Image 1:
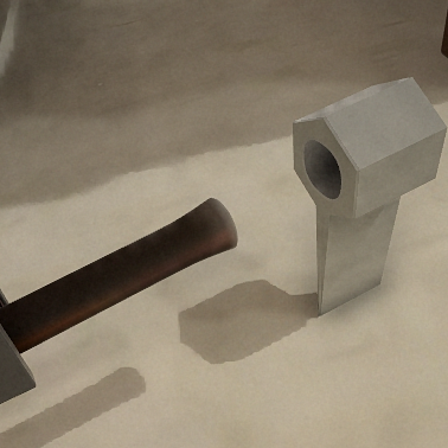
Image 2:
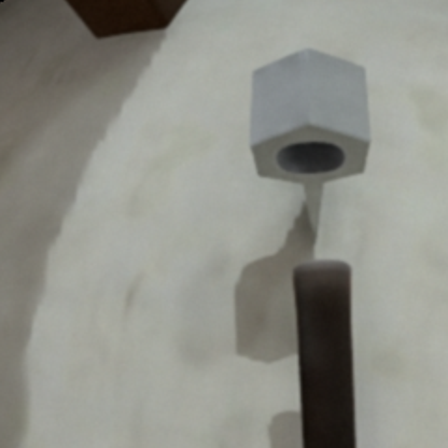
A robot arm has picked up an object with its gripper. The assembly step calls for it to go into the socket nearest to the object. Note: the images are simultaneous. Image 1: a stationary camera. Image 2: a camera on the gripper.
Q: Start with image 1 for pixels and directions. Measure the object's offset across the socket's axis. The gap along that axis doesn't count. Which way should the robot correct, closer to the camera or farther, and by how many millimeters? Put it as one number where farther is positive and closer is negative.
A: +1.2 mm

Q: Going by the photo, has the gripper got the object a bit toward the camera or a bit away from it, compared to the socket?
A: A bit toward the camera, 1.2 mm.

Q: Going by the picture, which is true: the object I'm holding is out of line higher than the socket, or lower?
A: lower
